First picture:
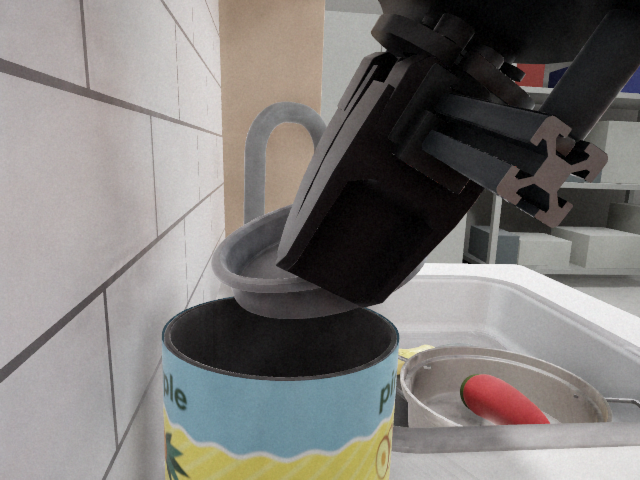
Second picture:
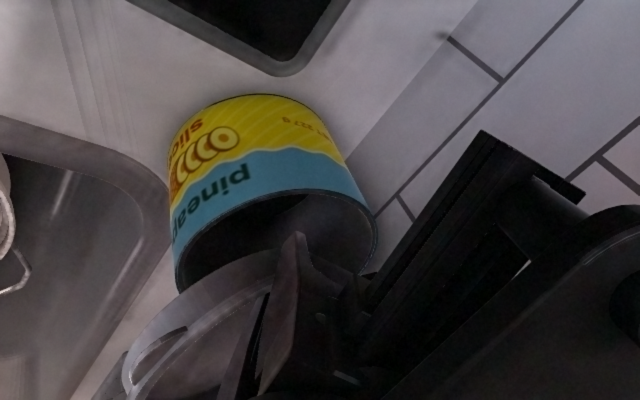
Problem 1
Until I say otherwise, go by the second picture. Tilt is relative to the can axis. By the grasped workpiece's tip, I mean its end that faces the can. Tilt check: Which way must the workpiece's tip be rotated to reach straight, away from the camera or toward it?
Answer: The tip must be rotated 3.0° away from the camera.

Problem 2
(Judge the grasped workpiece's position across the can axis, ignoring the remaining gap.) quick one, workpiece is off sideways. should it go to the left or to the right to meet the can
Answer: to the right

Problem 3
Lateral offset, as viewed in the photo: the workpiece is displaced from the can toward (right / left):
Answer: Left

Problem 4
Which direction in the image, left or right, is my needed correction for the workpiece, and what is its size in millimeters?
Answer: Right, 18.3 mm

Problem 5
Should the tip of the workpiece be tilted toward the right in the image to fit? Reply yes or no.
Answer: yes

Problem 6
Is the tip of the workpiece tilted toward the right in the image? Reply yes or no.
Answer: no

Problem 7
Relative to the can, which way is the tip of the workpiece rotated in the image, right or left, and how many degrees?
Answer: Left, 19.4 degrees

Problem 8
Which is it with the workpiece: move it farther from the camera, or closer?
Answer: Move it closer to the camera, 0.6 mm.

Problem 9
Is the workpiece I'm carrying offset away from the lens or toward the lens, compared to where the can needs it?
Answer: It's offset away from the lens.

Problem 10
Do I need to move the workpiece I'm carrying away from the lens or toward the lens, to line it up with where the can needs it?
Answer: I need to move it toward the lens.
